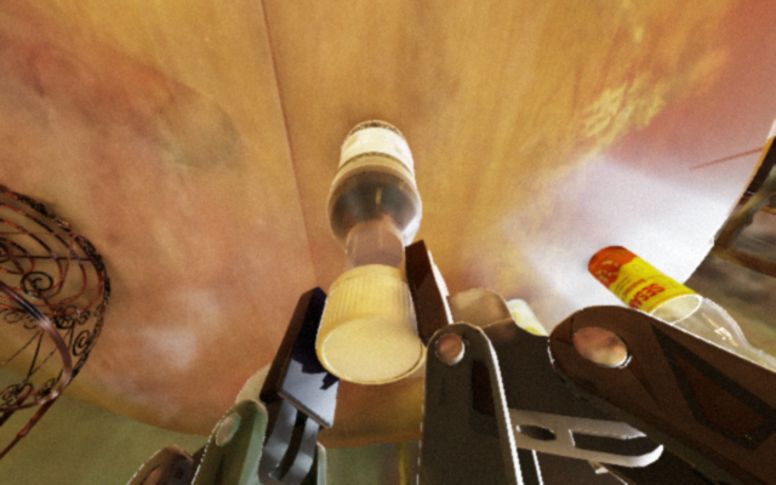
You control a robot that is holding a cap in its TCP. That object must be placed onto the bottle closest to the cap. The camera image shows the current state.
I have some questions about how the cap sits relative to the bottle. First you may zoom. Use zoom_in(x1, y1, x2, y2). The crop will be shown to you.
zoom_in(300, 180, 470, 350)
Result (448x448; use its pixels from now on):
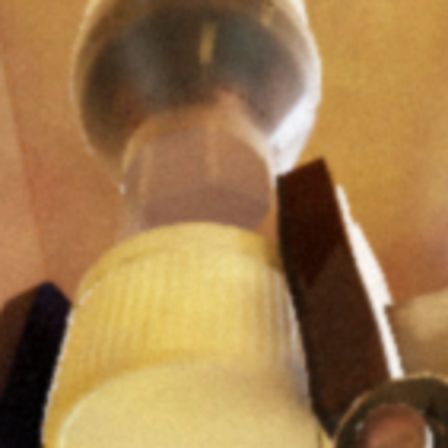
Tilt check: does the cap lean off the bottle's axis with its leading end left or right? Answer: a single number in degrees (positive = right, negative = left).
+1
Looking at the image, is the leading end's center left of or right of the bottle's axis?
left
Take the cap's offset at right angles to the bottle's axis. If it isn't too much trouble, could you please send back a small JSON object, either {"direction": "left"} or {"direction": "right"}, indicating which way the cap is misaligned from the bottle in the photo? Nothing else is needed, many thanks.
{"direction": "left"}
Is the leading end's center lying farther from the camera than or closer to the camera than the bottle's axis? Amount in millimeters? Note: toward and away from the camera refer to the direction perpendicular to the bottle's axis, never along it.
2 mm farther
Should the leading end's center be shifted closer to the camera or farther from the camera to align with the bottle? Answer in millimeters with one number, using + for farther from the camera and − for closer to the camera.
-2
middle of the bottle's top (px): [208, 255]
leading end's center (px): [198, 324]
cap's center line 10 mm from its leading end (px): [197, 384]
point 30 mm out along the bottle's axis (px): [214, 436]
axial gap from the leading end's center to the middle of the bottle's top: 12 mm
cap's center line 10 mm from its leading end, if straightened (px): [198, 385]
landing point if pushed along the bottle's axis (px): [197, 266]
